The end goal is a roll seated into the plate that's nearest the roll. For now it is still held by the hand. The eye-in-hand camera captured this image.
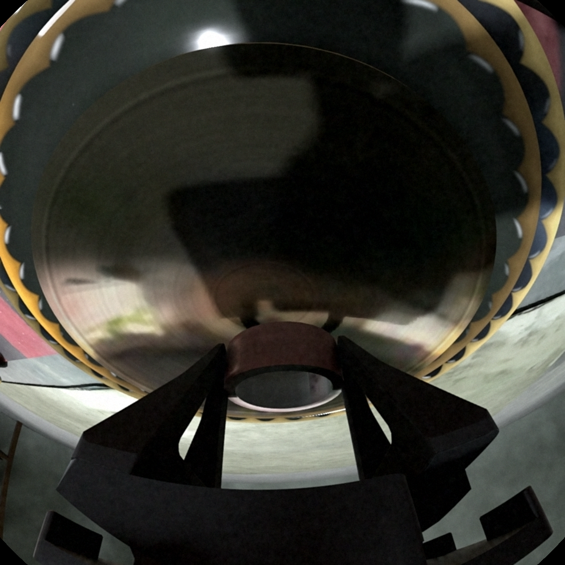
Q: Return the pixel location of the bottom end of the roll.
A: [282, 355]
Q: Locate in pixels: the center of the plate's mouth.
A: [261, 345]
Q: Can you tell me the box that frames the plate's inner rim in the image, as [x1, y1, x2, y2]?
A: [48, 76, 483, 413]
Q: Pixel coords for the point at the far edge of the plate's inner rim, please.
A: [267, 414]
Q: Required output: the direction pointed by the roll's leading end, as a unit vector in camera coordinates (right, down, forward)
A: [-0.04, -0.68, 0.73]
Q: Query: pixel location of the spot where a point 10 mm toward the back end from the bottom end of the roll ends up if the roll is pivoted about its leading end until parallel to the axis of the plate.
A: [283, 374]
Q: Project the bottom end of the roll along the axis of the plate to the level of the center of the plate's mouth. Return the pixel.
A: [282, 354]
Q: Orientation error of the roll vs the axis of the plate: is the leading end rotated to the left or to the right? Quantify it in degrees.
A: left, 1 degree
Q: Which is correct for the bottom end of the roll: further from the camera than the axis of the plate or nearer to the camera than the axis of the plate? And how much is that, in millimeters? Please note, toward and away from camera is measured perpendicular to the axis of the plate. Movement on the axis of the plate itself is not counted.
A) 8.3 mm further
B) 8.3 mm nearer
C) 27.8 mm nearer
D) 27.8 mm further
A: A
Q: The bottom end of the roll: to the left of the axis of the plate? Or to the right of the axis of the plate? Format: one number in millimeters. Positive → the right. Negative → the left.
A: 9.2
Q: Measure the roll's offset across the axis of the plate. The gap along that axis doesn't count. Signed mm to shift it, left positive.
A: 9.2 mm
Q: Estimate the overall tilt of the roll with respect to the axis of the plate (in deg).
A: 1 degree
